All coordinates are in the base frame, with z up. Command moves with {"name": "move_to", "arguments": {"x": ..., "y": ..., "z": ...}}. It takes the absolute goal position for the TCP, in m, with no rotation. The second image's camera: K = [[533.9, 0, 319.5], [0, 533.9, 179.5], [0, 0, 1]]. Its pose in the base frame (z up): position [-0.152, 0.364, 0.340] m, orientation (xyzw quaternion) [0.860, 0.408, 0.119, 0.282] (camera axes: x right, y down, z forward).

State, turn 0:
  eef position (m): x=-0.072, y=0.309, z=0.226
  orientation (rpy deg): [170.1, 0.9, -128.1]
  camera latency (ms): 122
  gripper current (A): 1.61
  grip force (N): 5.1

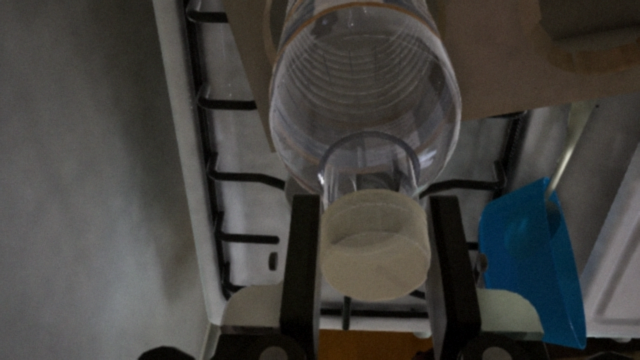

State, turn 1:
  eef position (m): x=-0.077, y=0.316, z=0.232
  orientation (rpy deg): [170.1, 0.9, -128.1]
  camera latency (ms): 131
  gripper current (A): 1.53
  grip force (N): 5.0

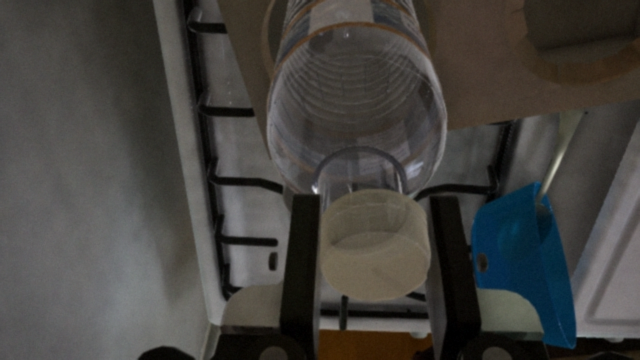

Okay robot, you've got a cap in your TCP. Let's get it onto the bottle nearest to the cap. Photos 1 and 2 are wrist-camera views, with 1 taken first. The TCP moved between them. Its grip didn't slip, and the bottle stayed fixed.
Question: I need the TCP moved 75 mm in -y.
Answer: {"name": "move_to", "arguments": {"x": -0.077, "y": 0.241, "z": 0.232}}
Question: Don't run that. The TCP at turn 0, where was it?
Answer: x=-0.072, y=0.309, z=0.226
